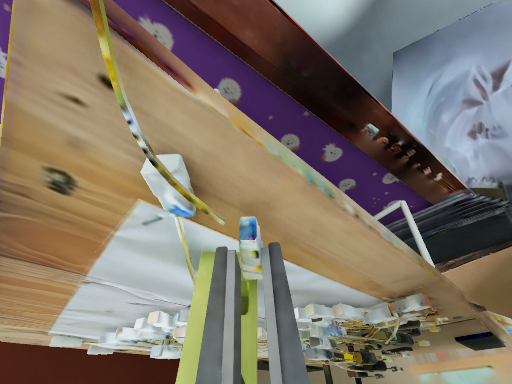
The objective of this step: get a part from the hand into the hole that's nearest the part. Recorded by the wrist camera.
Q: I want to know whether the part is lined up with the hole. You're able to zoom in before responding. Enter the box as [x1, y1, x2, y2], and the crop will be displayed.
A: [210, 190, 360, 340]
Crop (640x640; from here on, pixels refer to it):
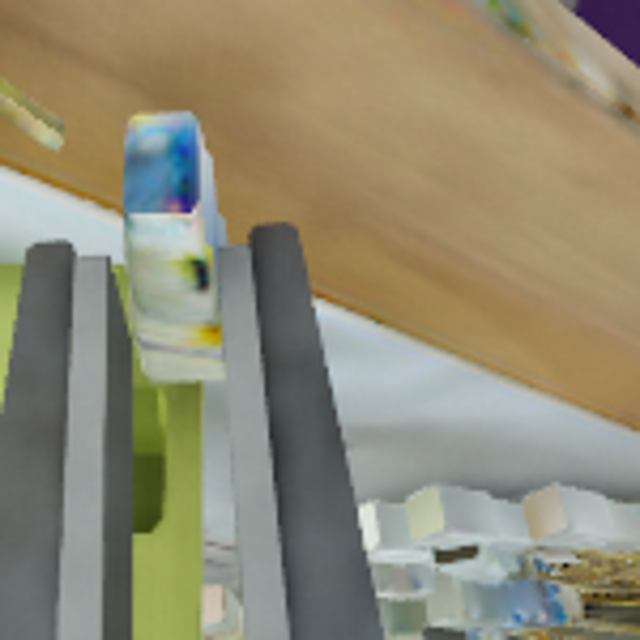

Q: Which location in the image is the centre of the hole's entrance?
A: x=106, y=455

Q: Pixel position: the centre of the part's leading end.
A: x=188, y=328

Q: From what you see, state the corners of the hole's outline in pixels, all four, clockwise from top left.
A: x=55, y=385, x=168, y=386, x=163, y=533, x=39, y=531

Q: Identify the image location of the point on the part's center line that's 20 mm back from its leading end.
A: x=172, y=229

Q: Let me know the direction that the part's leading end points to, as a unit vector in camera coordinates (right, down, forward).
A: [0.07, 0.68, 0.73]

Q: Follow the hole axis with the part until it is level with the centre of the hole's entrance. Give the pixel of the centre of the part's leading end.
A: x=190, y=403

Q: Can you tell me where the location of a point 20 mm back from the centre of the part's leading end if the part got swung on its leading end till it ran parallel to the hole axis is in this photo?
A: x=185, y=226

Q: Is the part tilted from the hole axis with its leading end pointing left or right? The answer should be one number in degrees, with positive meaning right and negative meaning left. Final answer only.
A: +3

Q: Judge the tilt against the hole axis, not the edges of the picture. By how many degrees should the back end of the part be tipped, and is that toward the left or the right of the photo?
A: 3°, toward the right.

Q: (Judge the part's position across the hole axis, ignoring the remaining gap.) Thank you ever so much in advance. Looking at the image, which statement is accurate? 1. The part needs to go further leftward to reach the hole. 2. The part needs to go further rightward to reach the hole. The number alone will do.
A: 1

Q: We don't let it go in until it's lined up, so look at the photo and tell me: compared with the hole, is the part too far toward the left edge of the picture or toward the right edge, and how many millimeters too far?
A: Toward the right edge, 10.3 mm

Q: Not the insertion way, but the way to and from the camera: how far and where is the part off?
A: 4.4 mm too far from the camera

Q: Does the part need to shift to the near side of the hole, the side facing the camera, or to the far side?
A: near

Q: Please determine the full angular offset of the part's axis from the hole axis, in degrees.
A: 3 degrees
